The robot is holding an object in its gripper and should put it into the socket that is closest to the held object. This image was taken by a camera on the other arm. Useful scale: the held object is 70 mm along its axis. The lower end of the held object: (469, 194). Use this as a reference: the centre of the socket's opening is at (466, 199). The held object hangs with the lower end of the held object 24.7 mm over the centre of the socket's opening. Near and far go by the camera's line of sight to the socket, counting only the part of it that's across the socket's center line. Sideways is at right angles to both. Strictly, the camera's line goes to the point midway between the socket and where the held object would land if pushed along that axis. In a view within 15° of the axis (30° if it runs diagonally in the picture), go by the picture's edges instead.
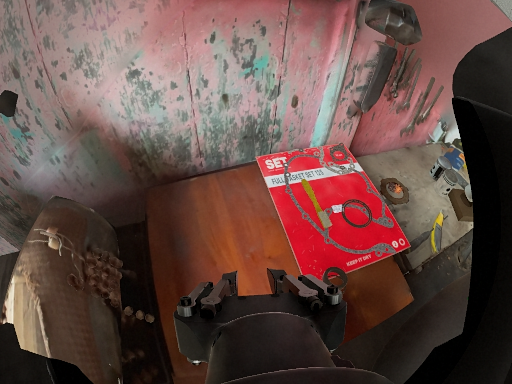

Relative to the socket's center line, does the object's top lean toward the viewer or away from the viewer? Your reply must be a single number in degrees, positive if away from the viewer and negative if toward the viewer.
1
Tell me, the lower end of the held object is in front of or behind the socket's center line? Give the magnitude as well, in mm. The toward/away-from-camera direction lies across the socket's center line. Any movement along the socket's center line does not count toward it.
Hard to tell from this view: somewhere between 10 mm in front and 18 mm behind. I'd look again from closer, or from another side.
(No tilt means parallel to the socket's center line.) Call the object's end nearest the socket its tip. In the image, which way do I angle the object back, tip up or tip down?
Tip down
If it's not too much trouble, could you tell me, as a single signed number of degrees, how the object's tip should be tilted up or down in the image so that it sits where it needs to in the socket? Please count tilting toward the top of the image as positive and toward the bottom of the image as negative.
-10°
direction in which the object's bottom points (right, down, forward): [-0.10, 0.48, 0.87]
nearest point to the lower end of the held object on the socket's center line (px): (470, 195)
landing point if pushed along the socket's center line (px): (465, 199)
